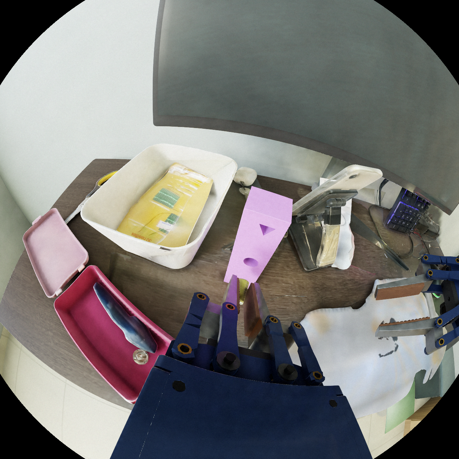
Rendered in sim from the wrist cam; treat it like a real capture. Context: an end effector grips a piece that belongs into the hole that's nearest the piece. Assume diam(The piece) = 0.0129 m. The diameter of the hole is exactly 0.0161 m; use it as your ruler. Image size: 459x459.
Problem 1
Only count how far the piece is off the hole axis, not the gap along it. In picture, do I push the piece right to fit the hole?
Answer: Yes
